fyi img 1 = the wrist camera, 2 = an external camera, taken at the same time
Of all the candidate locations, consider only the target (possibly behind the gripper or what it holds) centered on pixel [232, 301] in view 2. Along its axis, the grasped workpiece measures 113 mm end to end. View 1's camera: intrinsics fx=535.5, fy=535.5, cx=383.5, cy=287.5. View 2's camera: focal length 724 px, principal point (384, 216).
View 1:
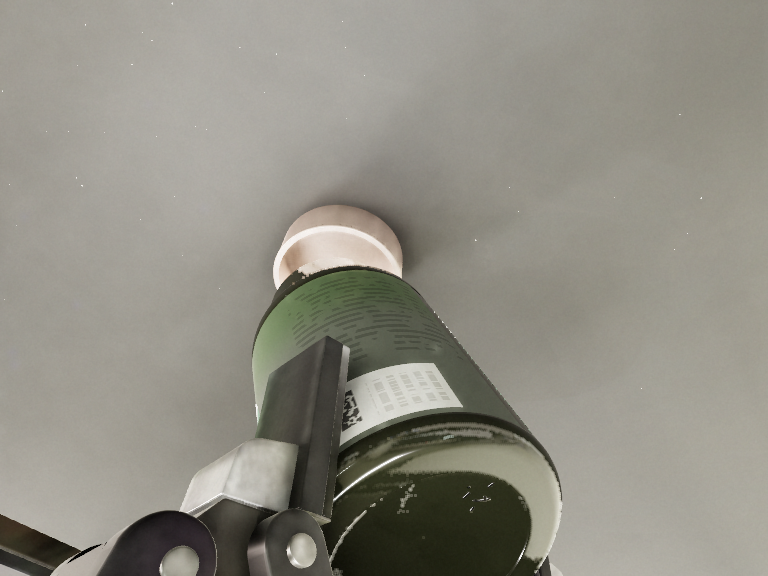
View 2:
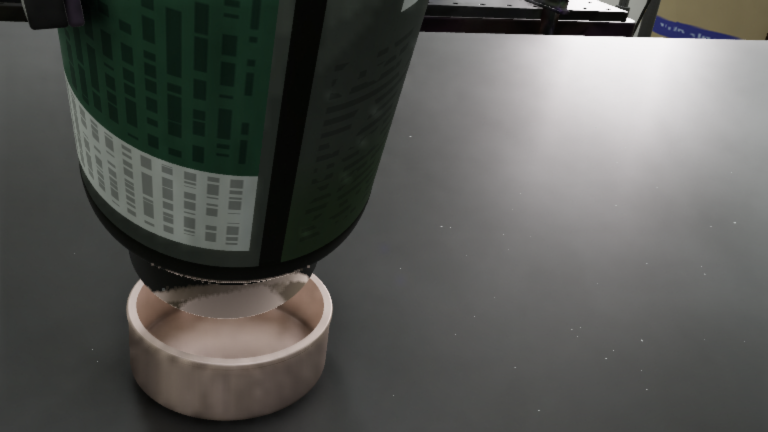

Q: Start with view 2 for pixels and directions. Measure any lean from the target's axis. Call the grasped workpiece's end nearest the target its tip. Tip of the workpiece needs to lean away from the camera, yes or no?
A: No

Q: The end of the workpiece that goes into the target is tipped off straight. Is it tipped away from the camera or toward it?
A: away

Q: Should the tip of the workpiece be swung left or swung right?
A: It should be swung right.

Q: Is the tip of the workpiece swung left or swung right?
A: It's swung left.

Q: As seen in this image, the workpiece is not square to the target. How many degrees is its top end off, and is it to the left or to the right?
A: 2 degrees, to the right

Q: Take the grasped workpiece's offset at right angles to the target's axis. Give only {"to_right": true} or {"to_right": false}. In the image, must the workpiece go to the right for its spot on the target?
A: {"to_right": true}

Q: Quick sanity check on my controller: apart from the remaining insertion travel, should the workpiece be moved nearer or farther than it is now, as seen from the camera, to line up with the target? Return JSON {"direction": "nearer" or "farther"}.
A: {"direction": "nearer"}

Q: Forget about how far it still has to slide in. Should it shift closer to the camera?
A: Yes
